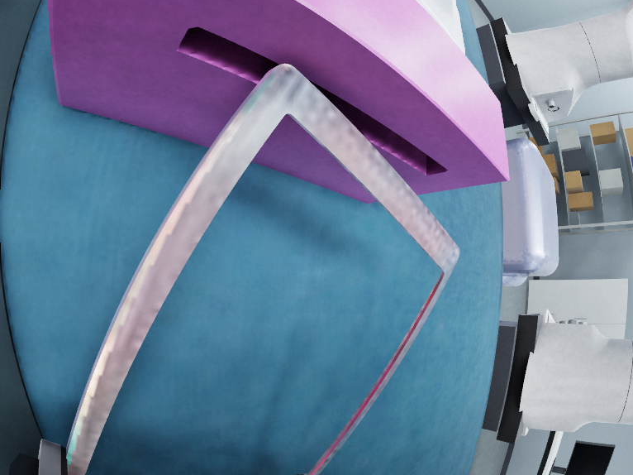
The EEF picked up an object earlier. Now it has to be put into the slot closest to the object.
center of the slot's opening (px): (349, 117)
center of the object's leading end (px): (399, 179)
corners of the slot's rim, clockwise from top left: (191, 24), (449, 171), (426, 175), (176, 50)
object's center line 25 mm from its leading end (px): (350, 266)
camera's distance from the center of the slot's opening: 8.0 cm
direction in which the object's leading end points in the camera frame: [0.51, -0.86, 0.10]
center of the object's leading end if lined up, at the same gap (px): (345, 165)
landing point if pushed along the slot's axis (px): (400, 133)

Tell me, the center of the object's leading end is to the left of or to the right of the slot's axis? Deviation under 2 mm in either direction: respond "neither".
right

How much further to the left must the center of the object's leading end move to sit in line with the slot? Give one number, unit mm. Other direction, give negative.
+13

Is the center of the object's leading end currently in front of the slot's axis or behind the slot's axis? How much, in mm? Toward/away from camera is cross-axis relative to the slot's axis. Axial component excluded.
6 mm behind

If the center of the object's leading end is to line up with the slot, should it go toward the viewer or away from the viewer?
toward

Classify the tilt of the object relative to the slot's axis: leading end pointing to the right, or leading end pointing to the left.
right

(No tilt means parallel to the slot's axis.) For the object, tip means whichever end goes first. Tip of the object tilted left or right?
Right
